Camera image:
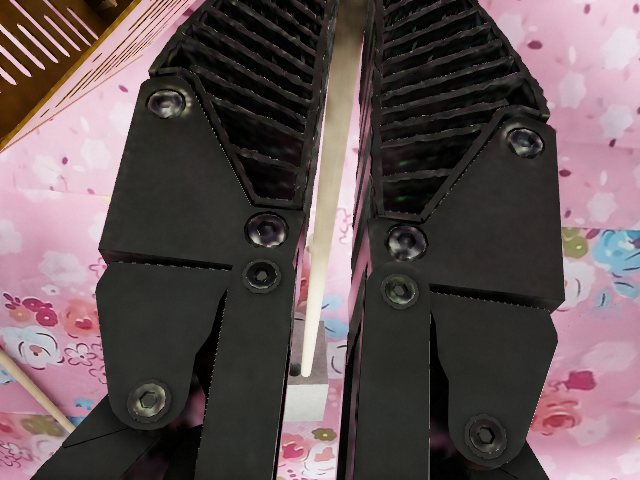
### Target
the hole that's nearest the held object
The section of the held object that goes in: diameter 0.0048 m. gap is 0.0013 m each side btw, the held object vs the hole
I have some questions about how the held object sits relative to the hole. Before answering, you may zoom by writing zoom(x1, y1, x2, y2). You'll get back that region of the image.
zoom(250, 320, 350, 420)
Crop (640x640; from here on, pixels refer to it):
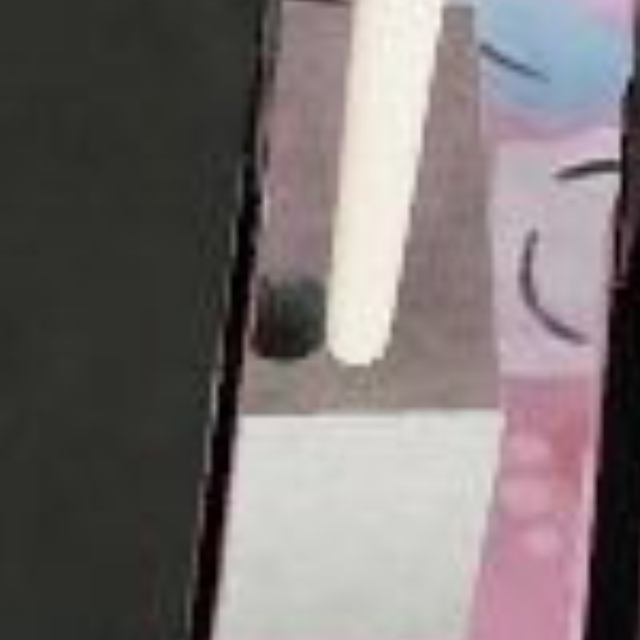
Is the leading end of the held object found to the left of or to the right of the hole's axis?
right
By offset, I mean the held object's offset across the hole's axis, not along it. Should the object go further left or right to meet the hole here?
left
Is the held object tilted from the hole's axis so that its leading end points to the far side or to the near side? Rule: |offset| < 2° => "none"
far side
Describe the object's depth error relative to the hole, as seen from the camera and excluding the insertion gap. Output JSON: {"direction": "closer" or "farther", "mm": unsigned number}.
{"direction": "closer", "mm": 2}
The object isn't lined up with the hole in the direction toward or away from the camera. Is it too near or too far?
Too near
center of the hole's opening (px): (283, 315)
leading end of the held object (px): (355, 341)
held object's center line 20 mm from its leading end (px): (370, 222)
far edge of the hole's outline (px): (288, 269)
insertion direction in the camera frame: [-0.07, 0.63, 0.77]
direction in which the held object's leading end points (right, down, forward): [-0.07, 0.58, 0.81]
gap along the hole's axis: 2 mm
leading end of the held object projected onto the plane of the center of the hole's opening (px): (354, 351)
